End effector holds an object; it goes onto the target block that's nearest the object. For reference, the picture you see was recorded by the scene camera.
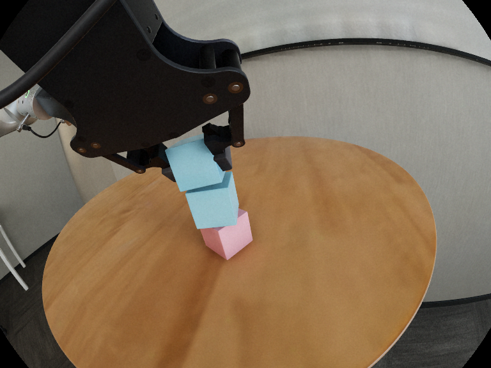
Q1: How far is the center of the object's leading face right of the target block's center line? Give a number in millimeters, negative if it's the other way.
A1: -3.0

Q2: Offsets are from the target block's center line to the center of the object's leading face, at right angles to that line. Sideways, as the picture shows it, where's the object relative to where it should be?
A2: Too far left

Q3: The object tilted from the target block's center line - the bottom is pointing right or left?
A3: Right

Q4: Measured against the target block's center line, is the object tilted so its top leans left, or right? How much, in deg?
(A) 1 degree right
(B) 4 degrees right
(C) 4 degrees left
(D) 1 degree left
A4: C

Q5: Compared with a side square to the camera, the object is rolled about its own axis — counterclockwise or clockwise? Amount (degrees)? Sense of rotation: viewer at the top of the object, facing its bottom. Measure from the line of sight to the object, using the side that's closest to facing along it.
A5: Clockwise, 19 degrees

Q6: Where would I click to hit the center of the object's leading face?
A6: [205, 178]

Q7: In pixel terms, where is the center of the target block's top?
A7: [209, 181]

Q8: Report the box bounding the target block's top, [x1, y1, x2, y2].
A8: [184, 170, 232, 193]

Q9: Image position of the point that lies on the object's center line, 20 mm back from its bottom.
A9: [196, 152]

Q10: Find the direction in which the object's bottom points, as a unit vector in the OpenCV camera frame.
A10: [0.24, 0.89, 0.39]

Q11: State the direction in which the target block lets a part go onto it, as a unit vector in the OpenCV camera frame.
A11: [0.16, 0.90, 0.40]

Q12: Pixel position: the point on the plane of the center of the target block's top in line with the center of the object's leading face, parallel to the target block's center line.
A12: [205, 182]

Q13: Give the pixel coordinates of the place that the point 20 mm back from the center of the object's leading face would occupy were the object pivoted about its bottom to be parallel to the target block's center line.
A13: [198, 152]

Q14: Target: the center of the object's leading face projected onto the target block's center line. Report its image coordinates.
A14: [209, 178]
